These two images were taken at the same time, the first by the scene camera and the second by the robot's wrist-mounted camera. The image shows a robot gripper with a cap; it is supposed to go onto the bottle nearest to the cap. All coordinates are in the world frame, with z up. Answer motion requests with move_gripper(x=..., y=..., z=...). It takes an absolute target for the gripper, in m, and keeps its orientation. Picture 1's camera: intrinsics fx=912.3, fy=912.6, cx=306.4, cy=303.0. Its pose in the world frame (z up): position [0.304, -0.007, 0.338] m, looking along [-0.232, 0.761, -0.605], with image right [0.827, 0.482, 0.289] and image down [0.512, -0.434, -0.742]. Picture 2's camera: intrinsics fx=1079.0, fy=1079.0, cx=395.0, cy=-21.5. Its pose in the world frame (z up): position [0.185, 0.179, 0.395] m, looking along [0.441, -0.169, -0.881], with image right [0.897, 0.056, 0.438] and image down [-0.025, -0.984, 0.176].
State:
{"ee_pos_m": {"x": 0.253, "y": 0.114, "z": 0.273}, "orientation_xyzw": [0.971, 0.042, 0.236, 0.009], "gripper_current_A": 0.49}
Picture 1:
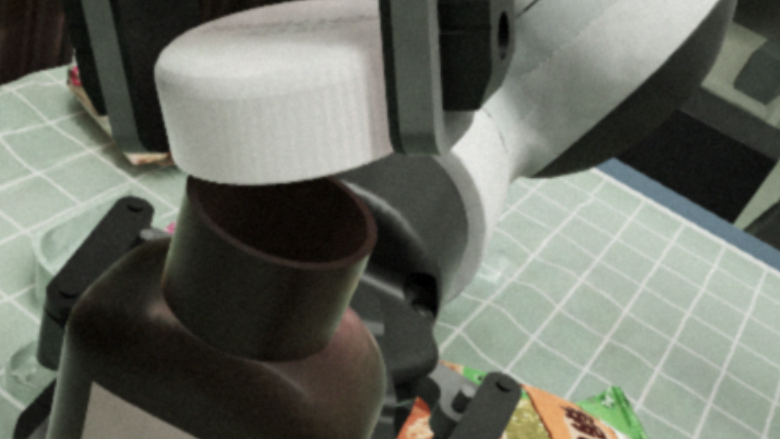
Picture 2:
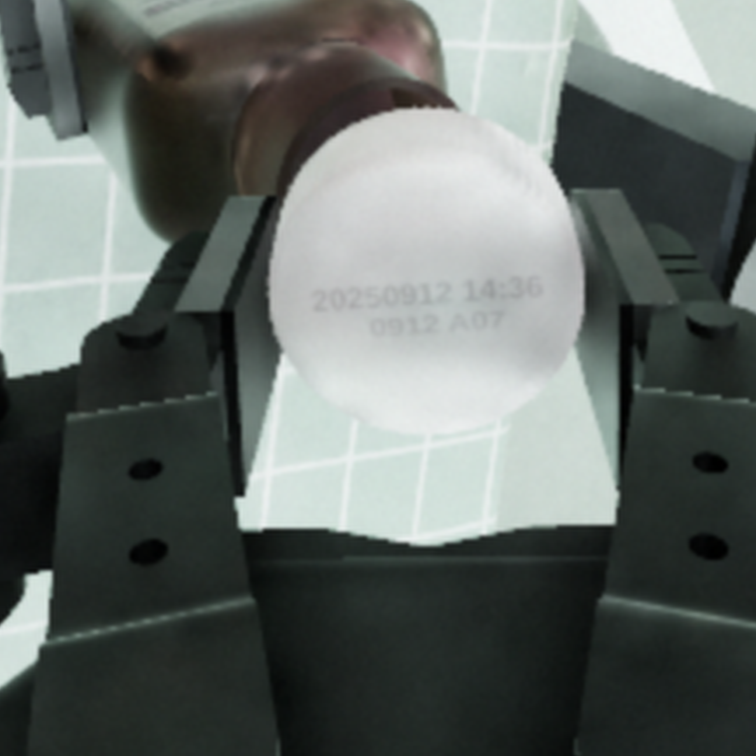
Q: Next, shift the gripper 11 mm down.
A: move_gripper(x=0.253, y=0.114, z=0.262)
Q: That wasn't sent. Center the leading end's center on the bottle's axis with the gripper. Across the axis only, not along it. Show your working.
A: Now at {"x": 0.253, "y": 0.114, "z": 0.273}
Move by {"x": 0.000, "y": 0.003, "z": 0.000}
x: 0.253 + 0.000 = 0.253
y: 0.114 + 0.003 = 0.117
z: 0.273 + 0.000 = 0.273
=> move_gripper(x=0.253, y=0.117, z=0.273)
